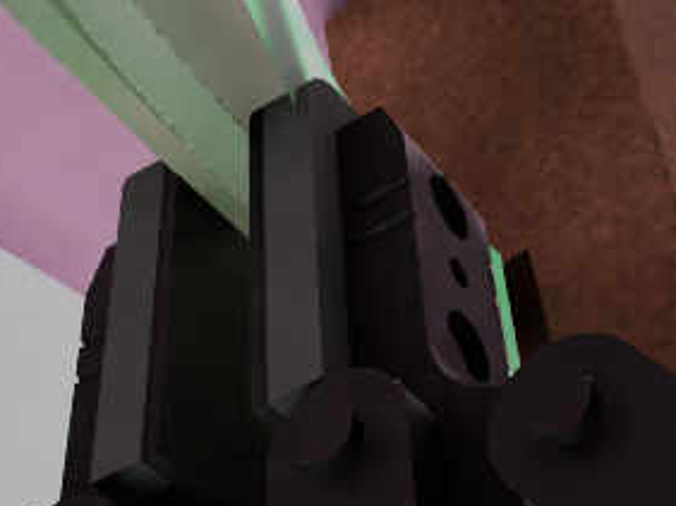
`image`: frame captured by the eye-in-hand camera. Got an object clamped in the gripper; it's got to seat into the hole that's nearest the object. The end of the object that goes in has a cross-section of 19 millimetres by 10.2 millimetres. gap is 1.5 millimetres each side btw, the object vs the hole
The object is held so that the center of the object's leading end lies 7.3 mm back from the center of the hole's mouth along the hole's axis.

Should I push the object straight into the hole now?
Not yet. Swing the object's back end 13° down in the image, pivoting on its leading end. Move the object 2 mm away from the camera. Then guide it straight in.
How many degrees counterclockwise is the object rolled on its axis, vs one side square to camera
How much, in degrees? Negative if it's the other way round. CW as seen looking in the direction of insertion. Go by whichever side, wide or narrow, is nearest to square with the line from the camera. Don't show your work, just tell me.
-26
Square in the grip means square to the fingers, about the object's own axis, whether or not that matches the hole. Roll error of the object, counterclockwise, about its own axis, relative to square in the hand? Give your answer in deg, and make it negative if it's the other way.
1
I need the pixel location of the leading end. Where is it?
(475, 331)
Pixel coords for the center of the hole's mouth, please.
(503, 348)
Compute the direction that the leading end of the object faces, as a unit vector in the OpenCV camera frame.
[0.48, 0.59, 0.65]
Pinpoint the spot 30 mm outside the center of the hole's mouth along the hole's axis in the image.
(328, 258)
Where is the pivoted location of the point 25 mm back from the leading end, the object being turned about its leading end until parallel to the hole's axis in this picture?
(324, 253)
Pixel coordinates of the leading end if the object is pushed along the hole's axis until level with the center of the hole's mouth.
(514, 351)
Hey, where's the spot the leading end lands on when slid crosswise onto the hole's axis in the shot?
(464, 328)
